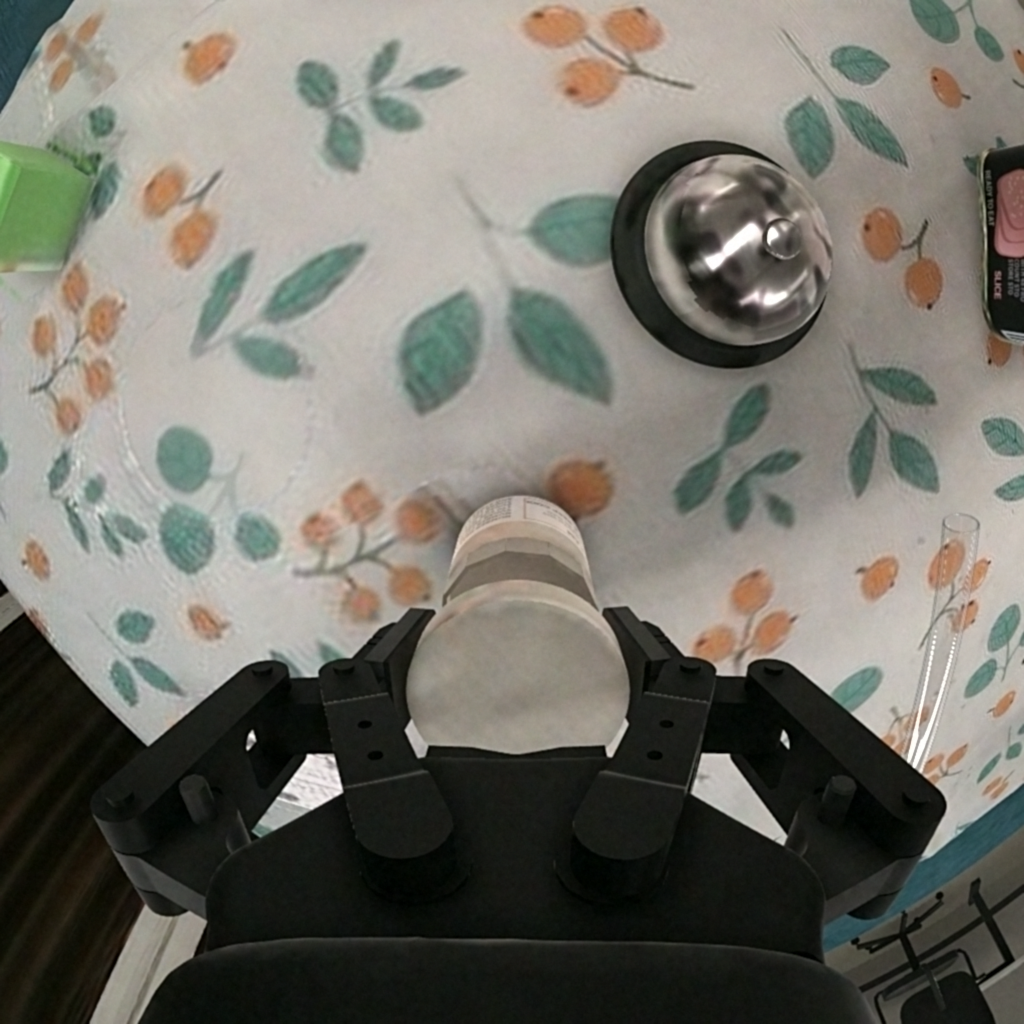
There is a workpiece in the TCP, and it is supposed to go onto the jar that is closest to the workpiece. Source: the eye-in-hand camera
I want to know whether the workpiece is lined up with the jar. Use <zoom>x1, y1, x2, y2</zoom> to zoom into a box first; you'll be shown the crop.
<zoom>270, 520, 640, 890</zoom>
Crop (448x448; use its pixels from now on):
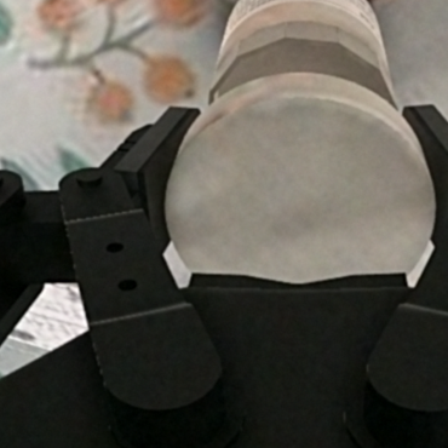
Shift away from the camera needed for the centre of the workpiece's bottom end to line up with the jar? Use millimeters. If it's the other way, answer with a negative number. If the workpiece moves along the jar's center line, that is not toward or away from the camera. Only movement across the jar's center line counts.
0.2
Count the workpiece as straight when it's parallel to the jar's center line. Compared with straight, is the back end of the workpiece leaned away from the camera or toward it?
Toward the camera
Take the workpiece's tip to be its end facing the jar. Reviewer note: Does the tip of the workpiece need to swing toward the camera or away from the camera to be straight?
The tip needs to swing 9° toward the camera.
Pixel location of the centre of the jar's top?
(301, 123)
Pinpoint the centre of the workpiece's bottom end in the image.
(300, 190)
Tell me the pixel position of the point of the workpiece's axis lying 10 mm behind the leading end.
(300, 215)
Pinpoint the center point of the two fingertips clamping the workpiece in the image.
(301, 145)
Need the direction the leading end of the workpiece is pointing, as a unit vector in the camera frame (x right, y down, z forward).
[0.02, -0.21, 0.98]
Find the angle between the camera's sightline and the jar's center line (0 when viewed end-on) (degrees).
33
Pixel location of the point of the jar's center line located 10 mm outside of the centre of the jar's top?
(300, 146)
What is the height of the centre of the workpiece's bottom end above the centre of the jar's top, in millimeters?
27.1
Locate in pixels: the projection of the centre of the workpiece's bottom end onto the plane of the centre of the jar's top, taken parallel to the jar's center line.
(301, 123)
